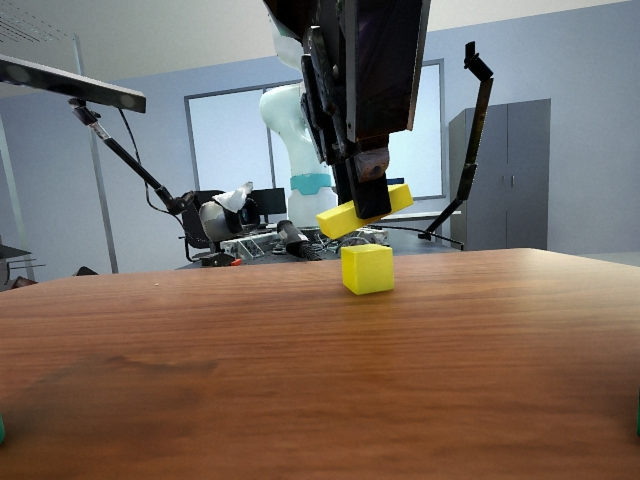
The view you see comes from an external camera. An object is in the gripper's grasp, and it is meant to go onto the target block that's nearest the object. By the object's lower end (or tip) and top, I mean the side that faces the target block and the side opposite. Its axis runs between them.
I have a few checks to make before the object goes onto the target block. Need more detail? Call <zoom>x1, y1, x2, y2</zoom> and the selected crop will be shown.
<zoom>320, 160, 450, 290</zoom>
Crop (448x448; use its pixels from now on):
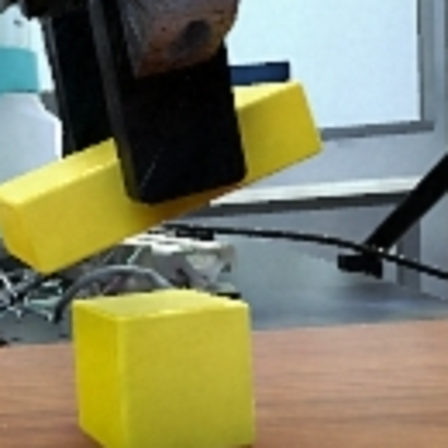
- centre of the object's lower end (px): x=158, y=206
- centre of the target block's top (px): x=155, y=300
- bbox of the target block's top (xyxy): [68, 287, 253, 317]
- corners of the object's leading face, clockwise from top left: x=8, y=254, x=250, y=148, x=327, y=151, x=44, y=278
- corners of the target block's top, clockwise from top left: x=68, y=300, x=188, y=287, x=253, y=301, x=114, y=317
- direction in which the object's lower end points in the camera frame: [0.36, 0.90, 0.24]
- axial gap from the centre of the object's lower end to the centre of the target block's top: 20.1 mm
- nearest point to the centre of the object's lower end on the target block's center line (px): x=149, y=206
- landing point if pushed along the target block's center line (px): x=163, y=303
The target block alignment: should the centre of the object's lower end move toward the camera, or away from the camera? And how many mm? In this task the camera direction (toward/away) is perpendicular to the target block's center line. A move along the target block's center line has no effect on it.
Hard to tell from this view: somewhere between 0.0 mm and 21.0 mm away. I'd look again from closer, or from another side.
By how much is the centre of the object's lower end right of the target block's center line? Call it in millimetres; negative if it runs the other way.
1.7
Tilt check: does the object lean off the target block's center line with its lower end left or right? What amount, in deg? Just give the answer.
right, 15.1°
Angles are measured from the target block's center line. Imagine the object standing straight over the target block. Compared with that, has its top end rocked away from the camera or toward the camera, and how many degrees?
Toward the camera, 11.9 degrees.
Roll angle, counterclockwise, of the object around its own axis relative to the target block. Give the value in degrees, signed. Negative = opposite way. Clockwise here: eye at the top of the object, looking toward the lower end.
-1.8
